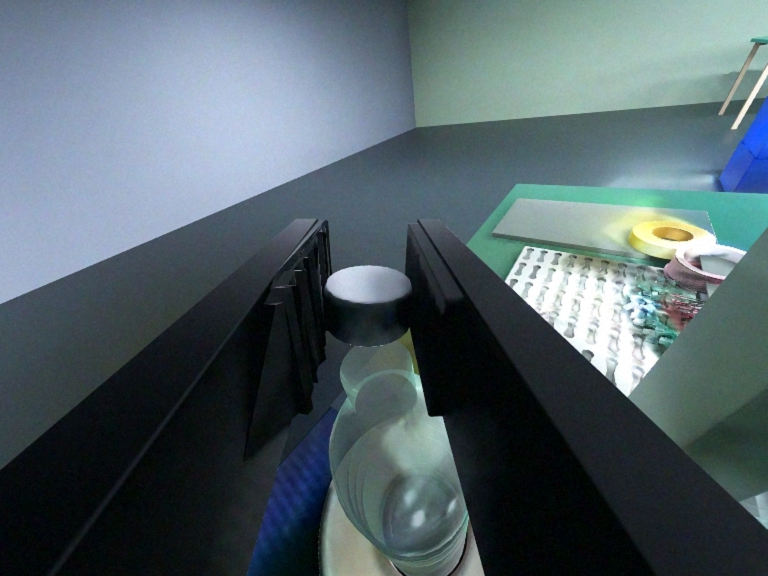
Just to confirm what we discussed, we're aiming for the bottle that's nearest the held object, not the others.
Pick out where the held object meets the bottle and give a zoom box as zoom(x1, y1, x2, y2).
zoom(290, 230, 470, 410)
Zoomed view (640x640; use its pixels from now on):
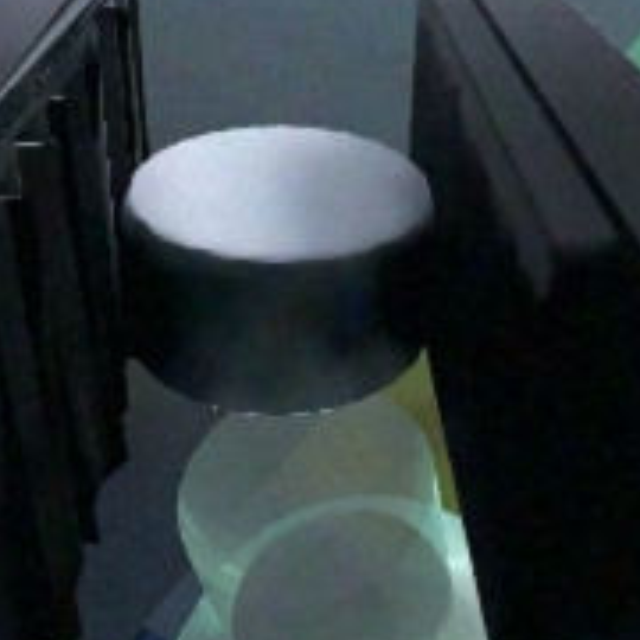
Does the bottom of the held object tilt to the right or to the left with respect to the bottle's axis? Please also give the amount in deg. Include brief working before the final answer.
Bottom at (280,329)
10 mm back along its center line: (279,225)
If it were straight, that would be at (255,240)
The difference has a component of 28.3 px to the right
At about 12.59 px/mm, that's 28.3 / 12.59 = 2.2 mm
Its rear end leans asin(2.2 / 10) = 13° that way, so its bottom points to the left
=> 13 degrees left
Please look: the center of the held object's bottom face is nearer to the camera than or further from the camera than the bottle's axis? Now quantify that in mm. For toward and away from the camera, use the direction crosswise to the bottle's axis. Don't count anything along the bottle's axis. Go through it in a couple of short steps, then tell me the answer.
Bottom at (280,329), bottle at (304,482)
Gap along the axis ≈ 9.6 mm
Pushed straight on, it lands at (300,401)
Its miss has a component of 78.1 px further from the camera
Scale that way ≈ 9.06 px/mm
Offset = 78.1 / 9.06 = 8.6 mm
=> 8.6 mm further
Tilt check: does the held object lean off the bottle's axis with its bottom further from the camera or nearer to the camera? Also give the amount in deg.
9 degrees nearer
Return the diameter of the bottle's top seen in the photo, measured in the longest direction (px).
265
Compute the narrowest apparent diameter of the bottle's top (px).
218
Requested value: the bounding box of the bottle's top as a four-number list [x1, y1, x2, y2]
[176, 381, 435, 608]
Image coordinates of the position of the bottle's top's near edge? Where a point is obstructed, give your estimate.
(338,601)
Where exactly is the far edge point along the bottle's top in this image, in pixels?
(278,387)
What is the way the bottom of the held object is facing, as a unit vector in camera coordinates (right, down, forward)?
[-0.02, 0.89, 0.45]
